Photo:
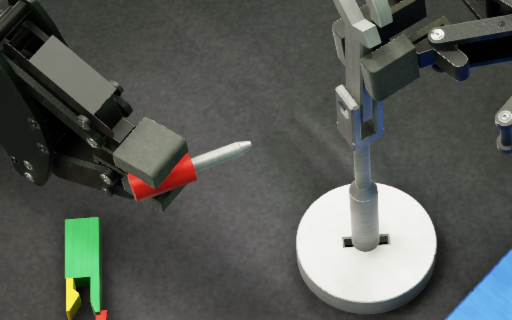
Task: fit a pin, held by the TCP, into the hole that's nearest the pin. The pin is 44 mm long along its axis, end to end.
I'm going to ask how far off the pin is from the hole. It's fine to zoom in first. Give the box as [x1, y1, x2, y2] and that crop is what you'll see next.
[160, 10, 430, 280]
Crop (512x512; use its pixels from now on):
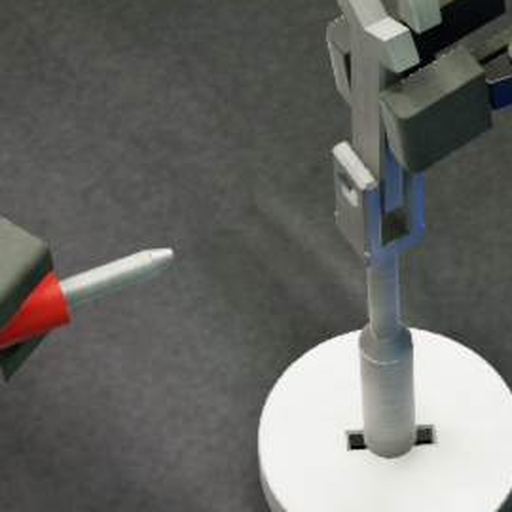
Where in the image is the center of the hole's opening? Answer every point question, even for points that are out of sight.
x=348, y=189
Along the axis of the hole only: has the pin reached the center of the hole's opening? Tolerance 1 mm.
no
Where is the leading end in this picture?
x=173, y=254
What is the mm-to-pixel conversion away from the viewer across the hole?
1.5
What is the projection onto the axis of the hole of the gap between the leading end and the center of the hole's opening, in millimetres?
37 mm
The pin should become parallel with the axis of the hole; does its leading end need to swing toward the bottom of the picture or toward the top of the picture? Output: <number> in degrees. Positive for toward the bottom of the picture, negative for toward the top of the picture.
-6.9
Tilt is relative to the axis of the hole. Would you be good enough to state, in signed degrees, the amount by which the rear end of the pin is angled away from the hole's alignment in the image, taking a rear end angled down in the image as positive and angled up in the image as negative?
-6.9°
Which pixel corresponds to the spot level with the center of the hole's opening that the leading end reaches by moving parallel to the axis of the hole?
x=347, y=165
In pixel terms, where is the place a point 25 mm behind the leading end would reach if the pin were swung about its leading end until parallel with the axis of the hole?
x=52, y=316
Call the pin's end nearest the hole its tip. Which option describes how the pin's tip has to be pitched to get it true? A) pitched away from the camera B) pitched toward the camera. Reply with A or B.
A
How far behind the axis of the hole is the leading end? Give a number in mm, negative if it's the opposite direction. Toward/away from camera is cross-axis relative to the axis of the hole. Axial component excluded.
-6
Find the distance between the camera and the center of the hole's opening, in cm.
61.0 cm
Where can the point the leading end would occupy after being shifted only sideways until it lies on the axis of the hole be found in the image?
x=176, y=277
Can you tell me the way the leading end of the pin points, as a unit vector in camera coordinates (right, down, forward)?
[0.93, -0.34, 0.12]
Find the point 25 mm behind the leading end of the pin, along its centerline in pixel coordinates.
x=44, y=301
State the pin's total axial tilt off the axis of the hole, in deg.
8.9°
